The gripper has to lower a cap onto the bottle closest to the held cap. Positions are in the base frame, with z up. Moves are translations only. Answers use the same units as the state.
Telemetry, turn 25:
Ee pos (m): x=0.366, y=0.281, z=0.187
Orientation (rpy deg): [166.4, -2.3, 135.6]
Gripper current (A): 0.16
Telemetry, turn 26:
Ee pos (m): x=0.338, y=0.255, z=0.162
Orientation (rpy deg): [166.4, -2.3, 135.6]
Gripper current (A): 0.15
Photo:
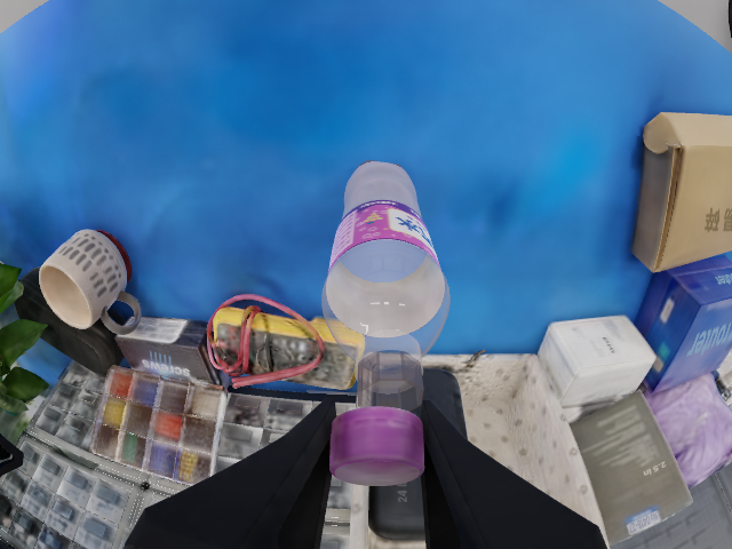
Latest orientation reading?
[166.4, -2.3, 135.6]
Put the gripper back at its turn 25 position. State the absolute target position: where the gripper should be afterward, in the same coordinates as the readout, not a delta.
x=0.366, y=0.281, z=0.187
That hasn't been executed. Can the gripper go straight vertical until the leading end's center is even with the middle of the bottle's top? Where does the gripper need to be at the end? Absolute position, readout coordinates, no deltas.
x=0.338, y=0.255, z=0.150
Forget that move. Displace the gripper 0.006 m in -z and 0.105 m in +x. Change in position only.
x=0.105, y=0.000, z=-0.006
